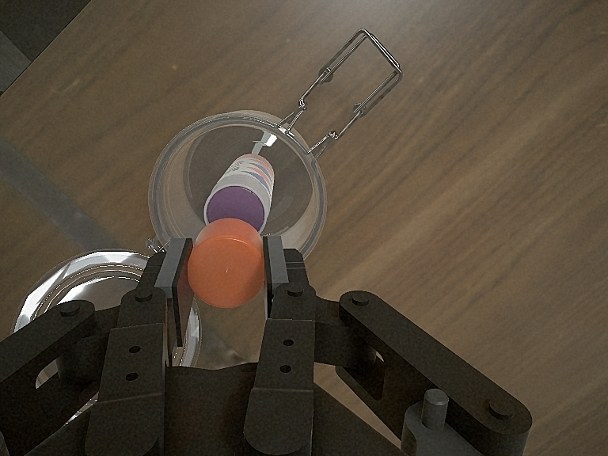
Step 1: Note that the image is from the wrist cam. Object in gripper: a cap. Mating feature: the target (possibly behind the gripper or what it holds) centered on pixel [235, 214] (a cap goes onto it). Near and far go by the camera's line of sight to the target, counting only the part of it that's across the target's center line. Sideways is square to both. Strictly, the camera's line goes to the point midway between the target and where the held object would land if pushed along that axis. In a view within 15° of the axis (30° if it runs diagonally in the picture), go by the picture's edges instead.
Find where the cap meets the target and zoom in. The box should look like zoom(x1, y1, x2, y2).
zoom(150, 60, 370, 280)
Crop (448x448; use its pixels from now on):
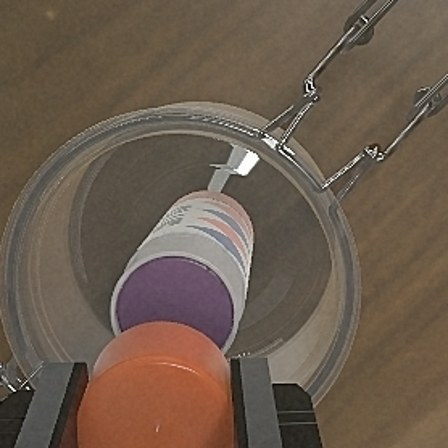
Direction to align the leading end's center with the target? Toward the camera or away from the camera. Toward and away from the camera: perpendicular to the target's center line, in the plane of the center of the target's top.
toward
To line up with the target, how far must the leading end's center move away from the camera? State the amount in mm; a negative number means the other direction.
-13.2
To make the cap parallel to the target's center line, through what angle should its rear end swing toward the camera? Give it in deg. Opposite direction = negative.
-2
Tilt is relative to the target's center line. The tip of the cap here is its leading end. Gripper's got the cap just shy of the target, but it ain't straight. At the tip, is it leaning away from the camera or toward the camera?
Away
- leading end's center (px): (162, 390)
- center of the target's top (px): (174, 314)
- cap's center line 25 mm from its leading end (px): (156, 433)
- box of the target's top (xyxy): [109, 251, 239, 376]
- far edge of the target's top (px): (152, 372)
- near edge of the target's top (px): (197, 255)
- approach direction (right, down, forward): [-0.04, -0.26, 0.97]
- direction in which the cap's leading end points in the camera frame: [-0.10, -0.24, 0.96]
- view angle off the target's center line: 15°
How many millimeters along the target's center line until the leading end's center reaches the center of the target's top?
Hard to tell from nearly end-on: probably 0 to 18 mm. A look from the side would help.
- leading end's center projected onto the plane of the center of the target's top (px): (166, 380)
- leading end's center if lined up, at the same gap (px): (171, 322)
